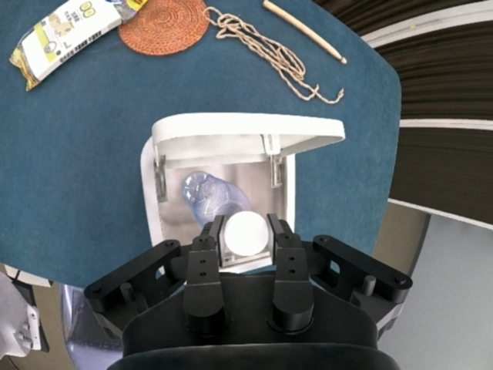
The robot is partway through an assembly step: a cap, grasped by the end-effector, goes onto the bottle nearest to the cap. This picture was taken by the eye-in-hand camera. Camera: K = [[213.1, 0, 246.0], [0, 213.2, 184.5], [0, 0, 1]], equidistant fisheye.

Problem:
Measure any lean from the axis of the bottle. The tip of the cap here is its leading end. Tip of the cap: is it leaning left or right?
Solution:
Right.
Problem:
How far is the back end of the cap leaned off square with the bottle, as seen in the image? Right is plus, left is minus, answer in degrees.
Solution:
-22°
